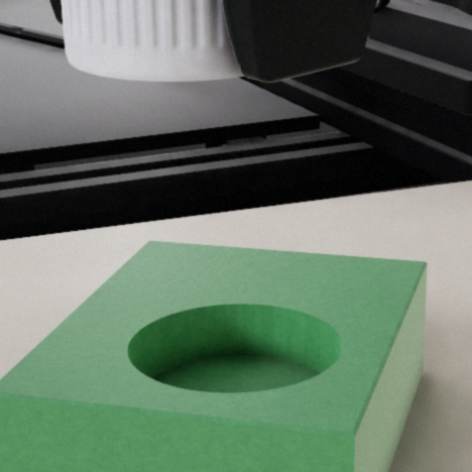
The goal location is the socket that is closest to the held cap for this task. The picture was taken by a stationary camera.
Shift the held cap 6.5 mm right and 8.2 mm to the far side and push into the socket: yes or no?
Yes. It's already straight, so go ahead.
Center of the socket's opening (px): (235, 344)
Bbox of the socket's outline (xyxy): [128, 304, 342, 392]
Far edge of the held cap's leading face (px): (186, 31)
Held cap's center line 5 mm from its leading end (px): (183, 21)
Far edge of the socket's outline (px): (232, 304)
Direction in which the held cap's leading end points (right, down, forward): [0.01, 0.91, 0.42]
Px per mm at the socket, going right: 5.7
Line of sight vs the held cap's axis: 78 degrees
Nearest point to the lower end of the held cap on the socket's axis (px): (226, 43)
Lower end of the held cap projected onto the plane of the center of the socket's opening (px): (198, 366)
